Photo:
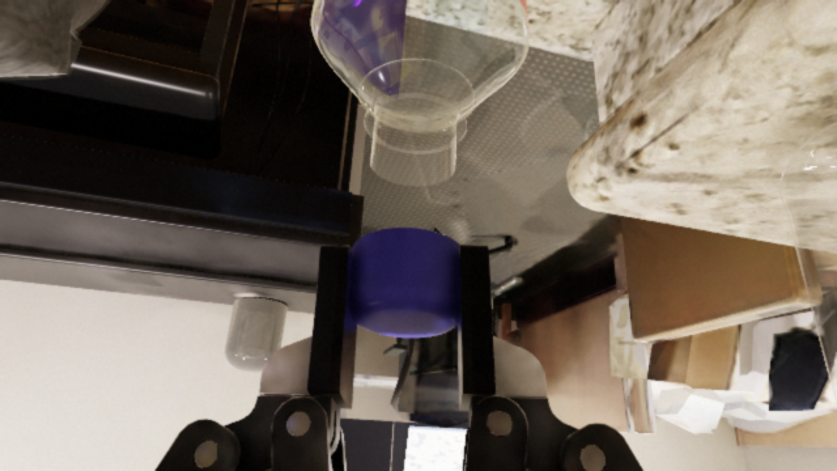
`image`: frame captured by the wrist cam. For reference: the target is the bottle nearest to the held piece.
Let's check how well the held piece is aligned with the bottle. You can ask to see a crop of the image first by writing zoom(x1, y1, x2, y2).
zoom(290, 150, 560, 420)
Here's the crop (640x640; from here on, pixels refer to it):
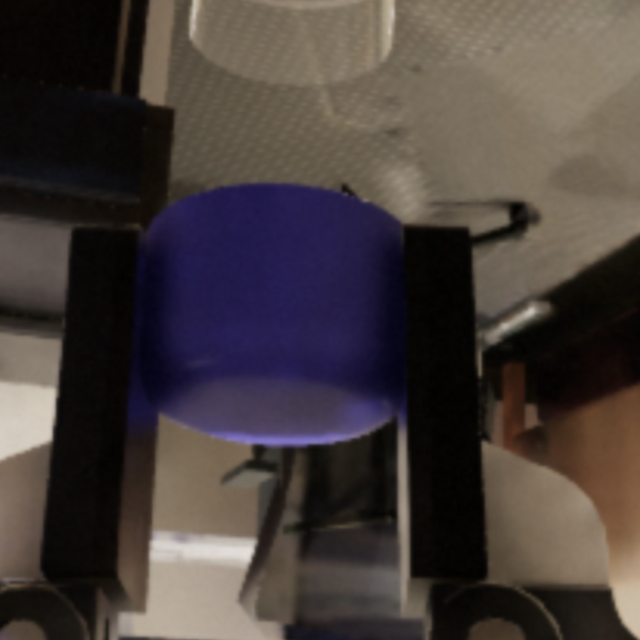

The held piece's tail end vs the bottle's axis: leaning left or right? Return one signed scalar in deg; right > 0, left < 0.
0

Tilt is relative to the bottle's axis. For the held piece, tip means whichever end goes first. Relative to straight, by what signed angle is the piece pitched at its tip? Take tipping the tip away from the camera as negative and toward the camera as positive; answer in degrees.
-7°

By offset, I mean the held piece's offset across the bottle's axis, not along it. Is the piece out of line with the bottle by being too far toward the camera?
Yes

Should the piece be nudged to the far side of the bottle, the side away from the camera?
Yes
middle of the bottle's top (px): (290, 39)
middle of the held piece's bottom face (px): (281, 246)
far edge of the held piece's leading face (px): (277, 301)
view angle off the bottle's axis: 61°
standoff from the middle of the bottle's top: 28.3 mm
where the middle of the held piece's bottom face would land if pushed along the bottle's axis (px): (293, 32)
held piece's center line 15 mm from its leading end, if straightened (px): (273, 373)
